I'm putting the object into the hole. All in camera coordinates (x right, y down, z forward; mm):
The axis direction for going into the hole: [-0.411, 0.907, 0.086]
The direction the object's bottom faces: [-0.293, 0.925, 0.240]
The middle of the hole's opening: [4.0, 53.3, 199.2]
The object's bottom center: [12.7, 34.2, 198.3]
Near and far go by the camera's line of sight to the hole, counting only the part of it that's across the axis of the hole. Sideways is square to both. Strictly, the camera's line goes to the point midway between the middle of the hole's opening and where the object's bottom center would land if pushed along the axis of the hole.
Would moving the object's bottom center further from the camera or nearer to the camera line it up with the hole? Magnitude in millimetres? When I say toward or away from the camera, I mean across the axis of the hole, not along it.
0.8 mm nearer

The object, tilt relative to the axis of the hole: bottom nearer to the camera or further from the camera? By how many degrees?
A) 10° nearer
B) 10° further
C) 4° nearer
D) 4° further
B

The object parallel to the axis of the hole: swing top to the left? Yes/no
no
